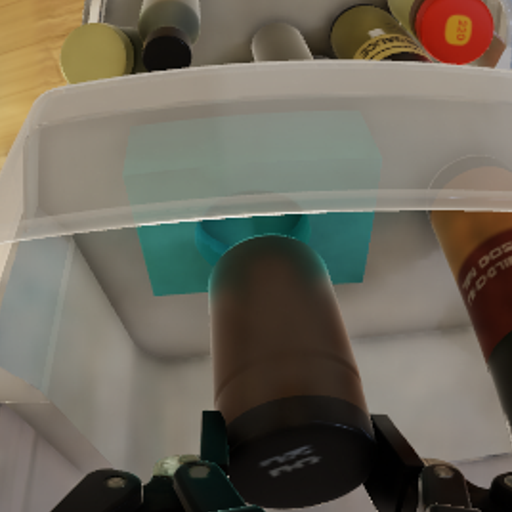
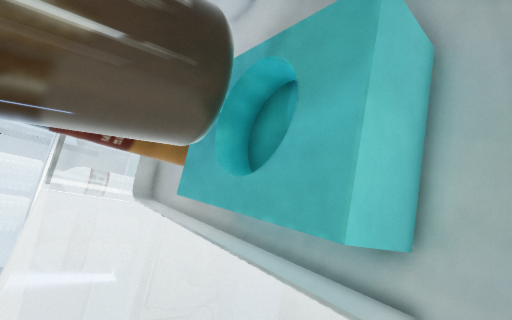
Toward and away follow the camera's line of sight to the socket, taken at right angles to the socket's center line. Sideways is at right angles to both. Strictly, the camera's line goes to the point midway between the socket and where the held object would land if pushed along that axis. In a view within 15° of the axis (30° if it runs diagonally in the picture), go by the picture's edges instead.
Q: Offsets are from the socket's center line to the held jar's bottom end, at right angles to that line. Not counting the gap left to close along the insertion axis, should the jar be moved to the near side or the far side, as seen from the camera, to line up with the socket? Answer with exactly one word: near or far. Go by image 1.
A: near
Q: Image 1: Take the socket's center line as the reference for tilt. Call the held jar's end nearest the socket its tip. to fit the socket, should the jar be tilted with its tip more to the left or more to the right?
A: right
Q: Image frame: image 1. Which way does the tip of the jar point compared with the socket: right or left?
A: Left
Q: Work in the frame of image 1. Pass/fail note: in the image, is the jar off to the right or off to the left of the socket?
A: Off to the right
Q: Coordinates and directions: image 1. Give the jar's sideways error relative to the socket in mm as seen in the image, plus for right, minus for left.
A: +4 mm
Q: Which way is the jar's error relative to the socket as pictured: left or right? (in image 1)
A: Right
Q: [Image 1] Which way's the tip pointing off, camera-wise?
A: Away from the camera.
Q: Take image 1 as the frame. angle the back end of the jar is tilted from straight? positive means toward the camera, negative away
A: +8.9°
